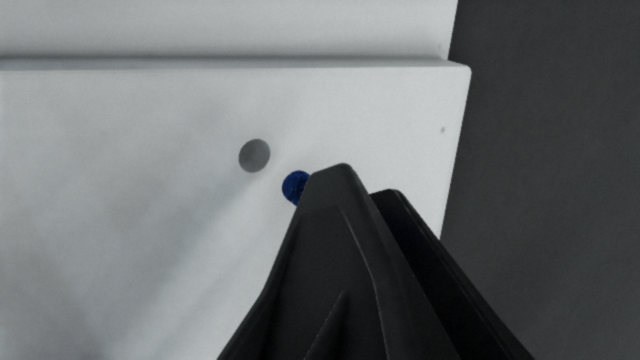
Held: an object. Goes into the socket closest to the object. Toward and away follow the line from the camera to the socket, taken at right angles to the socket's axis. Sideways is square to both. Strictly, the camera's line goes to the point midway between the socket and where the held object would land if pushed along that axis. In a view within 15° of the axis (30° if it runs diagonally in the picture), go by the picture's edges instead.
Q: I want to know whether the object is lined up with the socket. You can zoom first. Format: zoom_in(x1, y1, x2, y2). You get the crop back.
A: zoom_in(220, 110, 340, 230)
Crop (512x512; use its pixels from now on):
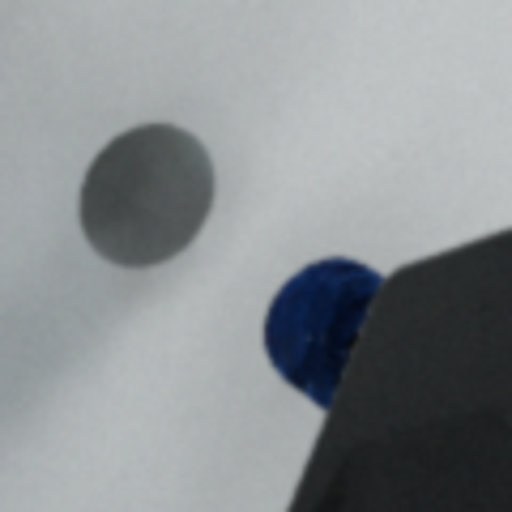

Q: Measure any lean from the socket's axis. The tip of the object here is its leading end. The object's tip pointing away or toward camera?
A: away

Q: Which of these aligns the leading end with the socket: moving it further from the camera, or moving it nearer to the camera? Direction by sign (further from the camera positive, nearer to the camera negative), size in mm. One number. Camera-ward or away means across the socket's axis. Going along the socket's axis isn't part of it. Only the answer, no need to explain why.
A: -5.1

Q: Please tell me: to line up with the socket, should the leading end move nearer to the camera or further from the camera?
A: Nearer
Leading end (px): (324, 322)
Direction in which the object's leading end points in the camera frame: [-0.46, -0.28, 0.85]
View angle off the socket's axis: 34 deg
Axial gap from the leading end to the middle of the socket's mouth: 14.5 mm
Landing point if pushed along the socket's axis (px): (203, 239)
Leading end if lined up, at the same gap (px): (268, 277)
